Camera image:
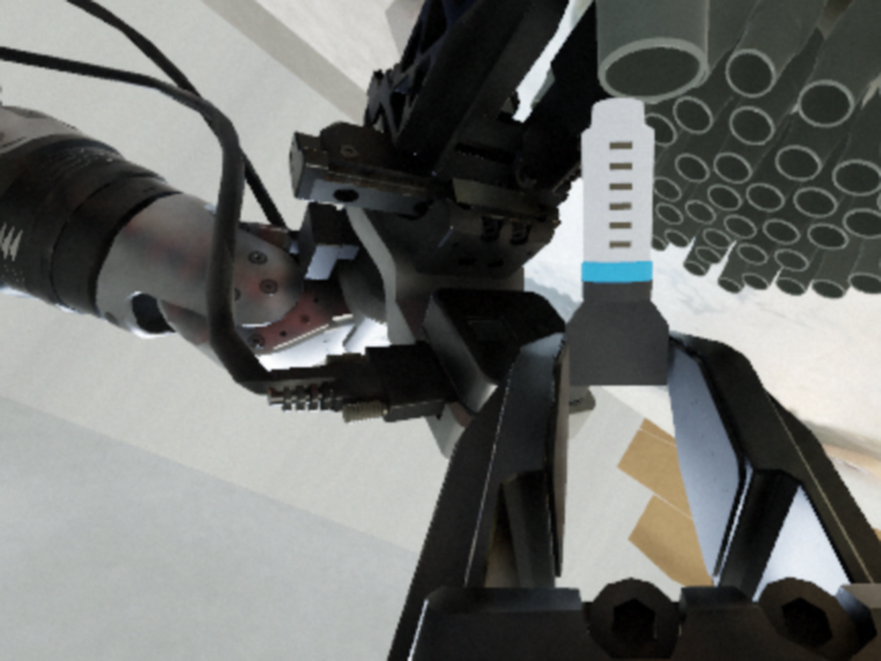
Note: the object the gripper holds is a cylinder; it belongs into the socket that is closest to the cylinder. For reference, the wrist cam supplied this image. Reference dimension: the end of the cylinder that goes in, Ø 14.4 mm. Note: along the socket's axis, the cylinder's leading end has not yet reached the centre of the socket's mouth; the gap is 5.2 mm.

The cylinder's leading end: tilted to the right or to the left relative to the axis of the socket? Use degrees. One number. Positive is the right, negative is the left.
1

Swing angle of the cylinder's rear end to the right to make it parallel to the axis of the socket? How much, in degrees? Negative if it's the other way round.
1

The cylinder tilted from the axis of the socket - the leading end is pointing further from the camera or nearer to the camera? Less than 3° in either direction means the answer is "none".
nearer

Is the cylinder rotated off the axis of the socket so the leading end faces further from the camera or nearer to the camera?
nearer
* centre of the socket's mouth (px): (651, 76)
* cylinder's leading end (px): (618, 105)
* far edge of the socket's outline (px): (650, 100)
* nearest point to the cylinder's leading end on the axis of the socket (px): (651, 103)
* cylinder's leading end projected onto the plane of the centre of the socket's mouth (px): (617, 78)
